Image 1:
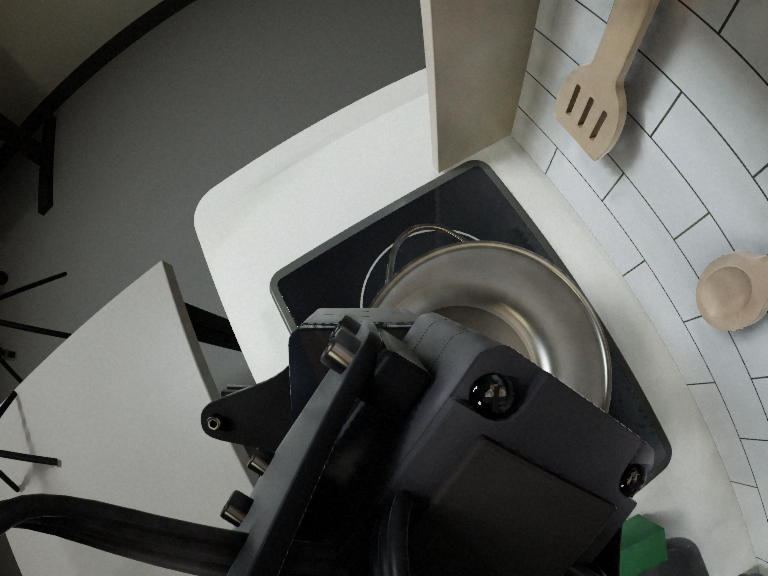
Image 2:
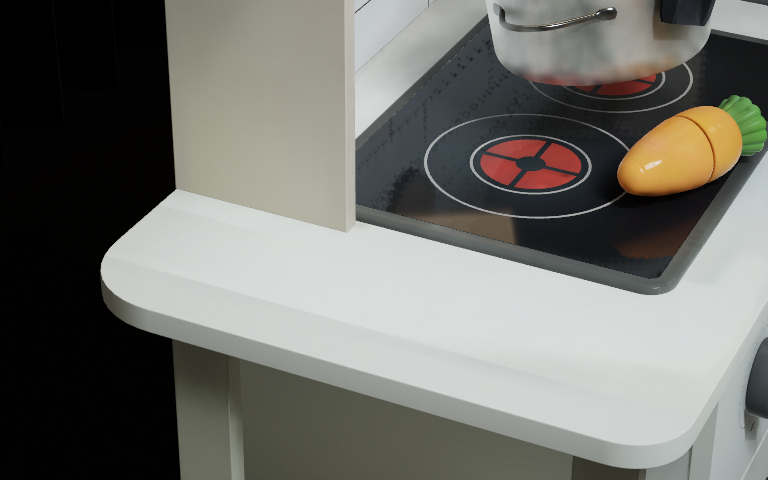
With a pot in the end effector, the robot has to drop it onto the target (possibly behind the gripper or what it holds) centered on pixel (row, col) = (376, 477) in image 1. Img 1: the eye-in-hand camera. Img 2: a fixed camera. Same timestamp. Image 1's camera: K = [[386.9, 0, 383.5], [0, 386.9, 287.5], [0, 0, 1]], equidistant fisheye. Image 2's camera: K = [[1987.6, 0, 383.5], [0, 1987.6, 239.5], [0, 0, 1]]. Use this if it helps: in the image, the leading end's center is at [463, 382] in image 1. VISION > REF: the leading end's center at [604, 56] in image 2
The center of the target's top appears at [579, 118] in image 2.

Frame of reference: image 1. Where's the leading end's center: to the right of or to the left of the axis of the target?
left
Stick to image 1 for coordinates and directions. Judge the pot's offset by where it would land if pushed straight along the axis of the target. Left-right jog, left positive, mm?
-12.0 mm
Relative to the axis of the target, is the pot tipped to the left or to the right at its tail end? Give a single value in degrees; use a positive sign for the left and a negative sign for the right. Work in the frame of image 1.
-12
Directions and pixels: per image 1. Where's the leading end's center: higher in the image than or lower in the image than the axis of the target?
lower
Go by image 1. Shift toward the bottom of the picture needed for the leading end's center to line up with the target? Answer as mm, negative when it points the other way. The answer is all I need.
-3.7
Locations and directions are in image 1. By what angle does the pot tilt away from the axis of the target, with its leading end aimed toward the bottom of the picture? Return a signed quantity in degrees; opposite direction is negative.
2
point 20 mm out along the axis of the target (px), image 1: [480, 375]
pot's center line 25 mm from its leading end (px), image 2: [599, 9]
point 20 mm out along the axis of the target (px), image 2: [581, 84]
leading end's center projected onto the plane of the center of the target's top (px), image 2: [599, 125]
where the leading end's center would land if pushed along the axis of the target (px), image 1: [459, 383]
